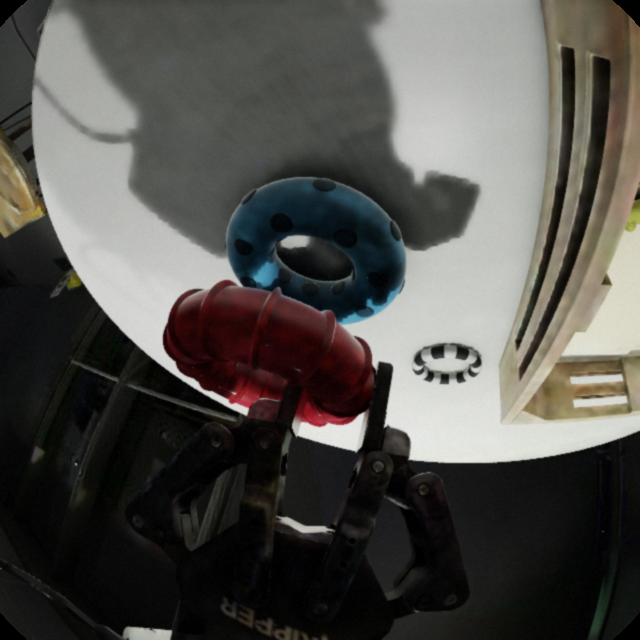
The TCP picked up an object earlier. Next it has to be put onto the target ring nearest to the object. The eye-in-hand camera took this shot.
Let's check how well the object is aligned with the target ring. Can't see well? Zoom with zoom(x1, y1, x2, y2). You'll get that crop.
zoom(130, 200, 410, 480)
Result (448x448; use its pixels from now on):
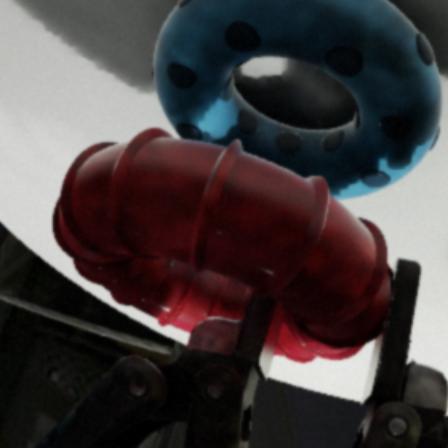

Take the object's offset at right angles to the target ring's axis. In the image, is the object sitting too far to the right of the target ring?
No

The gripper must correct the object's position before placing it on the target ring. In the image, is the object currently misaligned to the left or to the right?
To the left

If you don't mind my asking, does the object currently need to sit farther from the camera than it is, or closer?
closer

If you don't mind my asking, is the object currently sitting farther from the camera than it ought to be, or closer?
farther

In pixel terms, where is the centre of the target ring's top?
[281, 132]

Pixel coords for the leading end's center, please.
[234, 223]

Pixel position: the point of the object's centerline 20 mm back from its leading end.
[212, 283]

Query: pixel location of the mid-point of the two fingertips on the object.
[346, 259]

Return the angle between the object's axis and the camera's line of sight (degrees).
64

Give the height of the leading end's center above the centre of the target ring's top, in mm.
31

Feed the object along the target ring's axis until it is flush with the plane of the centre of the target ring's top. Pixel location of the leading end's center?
[262, 143]

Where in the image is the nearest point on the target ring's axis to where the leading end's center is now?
[254, 214]
